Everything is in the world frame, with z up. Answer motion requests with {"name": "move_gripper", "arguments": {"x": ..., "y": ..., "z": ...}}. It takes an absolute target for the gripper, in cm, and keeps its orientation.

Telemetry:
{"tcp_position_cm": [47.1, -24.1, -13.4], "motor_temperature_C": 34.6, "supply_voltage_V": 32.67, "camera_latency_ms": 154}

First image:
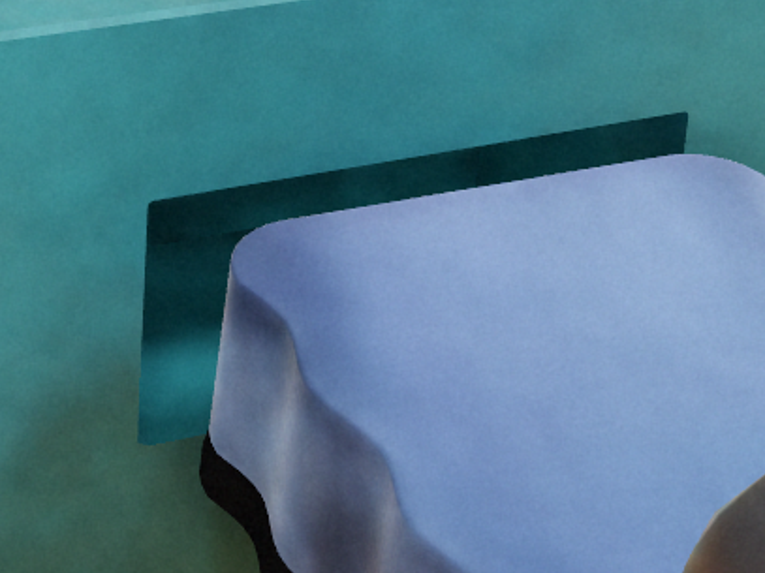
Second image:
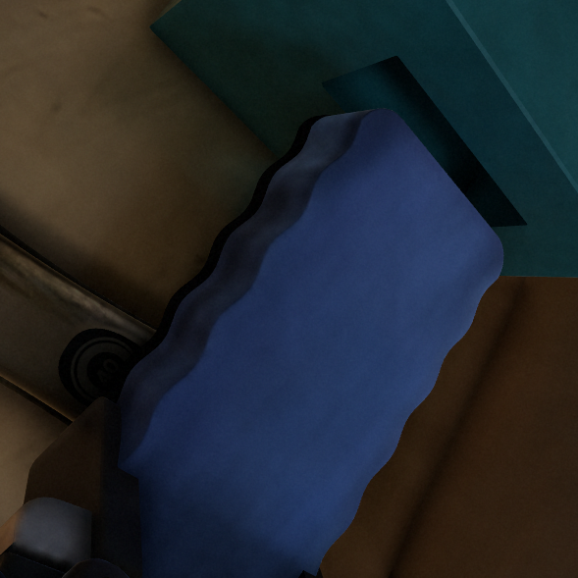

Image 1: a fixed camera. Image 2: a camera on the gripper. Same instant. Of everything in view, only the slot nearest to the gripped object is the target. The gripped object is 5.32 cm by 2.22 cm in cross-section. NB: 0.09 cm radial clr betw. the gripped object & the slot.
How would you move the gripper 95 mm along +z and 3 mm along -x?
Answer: {"name": "move_gripper", "arguments": {"x": 46.8, "y": -24.1, "z": -3.9}}

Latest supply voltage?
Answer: 32.67 V
